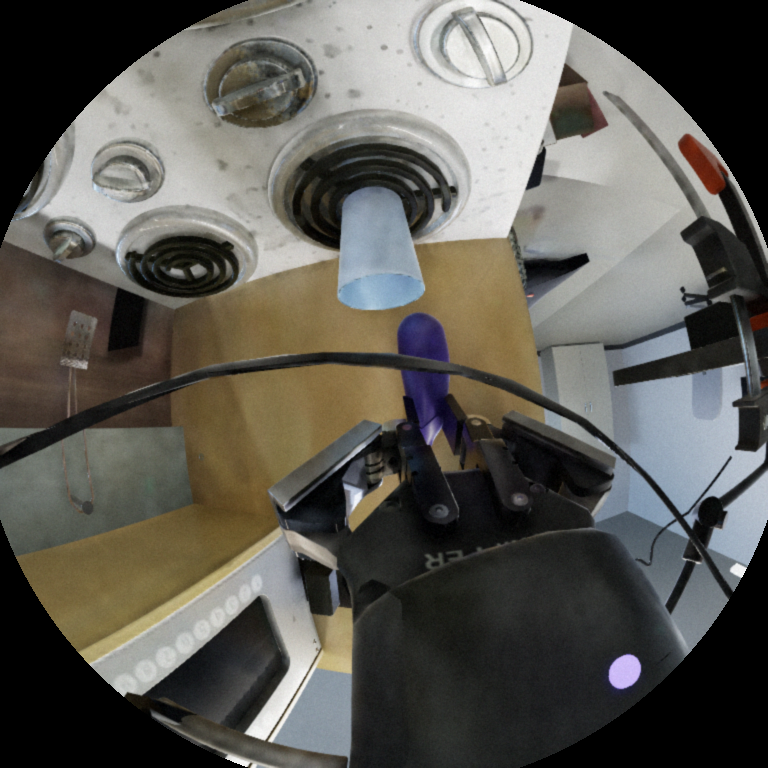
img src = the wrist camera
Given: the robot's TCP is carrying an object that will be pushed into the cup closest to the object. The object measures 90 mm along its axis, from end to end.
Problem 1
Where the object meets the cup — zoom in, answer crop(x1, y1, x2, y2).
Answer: crop(210, 210, 500, 500)
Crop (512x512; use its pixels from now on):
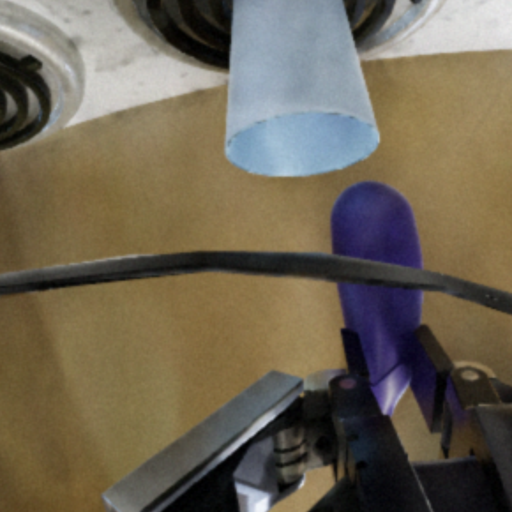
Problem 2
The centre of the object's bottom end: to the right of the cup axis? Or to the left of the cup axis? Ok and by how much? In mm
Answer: 19.8 mm right
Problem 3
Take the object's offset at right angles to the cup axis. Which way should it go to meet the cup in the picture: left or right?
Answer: Left
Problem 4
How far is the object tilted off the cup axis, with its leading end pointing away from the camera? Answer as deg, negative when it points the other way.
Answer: -5
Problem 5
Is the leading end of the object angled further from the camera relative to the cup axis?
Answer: No
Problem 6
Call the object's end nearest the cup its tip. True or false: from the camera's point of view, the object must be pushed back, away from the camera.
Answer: False
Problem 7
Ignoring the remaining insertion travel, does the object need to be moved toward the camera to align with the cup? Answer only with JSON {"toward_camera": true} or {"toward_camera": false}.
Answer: {"toward_camera": true}
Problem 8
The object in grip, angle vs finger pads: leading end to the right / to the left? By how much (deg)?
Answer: 4° left
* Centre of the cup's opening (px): (302, 148)
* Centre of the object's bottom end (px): (366, 181)
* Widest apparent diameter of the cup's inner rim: 148 px
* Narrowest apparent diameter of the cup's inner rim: 60 px
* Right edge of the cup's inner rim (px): (376, 140)
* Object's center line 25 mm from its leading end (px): (374, 250)
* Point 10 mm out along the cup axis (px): (305, 177)
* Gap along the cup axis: 4.5 mm
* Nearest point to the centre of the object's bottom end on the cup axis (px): (304, 161)
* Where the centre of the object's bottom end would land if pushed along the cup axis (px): (365, 170)
